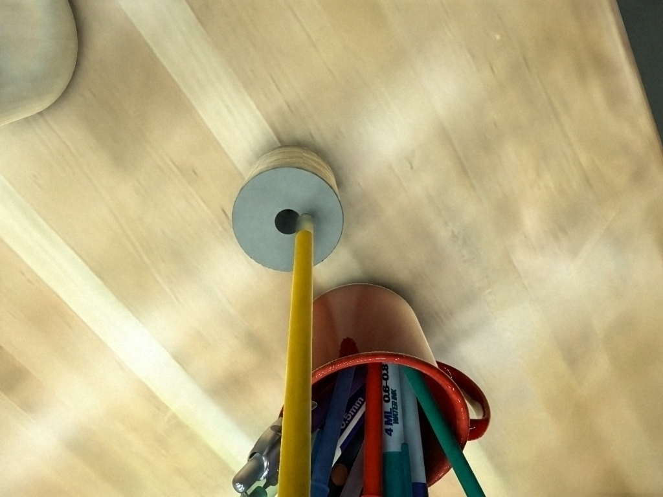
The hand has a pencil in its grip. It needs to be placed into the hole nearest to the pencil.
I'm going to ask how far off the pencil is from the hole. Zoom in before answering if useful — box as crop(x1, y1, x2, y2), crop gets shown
crop(240, 170, 360, 290)
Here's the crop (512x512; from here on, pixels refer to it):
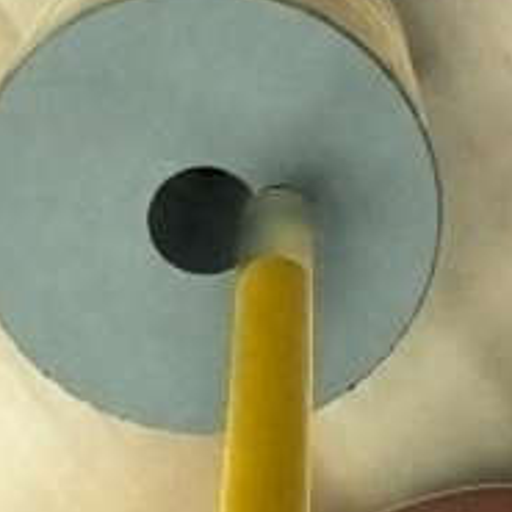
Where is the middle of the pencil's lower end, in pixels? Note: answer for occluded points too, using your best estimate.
(278, 208)
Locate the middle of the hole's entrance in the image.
(204, 221)
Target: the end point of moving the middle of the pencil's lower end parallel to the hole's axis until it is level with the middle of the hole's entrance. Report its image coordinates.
(278, 198)
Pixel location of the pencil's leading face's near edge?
(280, 181)
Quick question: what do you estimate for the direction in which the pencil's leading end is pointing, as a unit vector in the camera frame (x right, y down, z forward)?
[-0.03, -0.56, 0.83]
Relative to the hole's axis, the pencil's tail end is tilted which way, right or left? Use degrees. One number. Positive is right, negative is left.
-1
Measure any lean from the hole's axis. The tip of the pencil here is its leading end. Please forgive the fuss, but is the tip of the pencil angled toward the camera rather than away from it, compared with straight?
Yes
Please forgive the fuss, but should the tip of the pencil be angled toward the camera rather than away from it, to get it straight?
No
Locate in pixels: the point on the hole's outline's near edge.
(207, 166)
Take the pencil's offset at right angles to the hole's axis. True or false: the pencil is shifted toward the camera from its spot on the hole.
True
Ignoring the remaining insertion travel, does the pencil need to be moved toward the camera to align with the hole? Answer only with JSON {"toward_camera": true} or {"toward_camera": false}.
{"toward_camera": false}
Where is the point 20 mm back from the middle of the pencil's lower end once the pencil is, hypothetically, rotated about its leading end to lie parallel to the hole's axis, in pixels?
(279, 278)
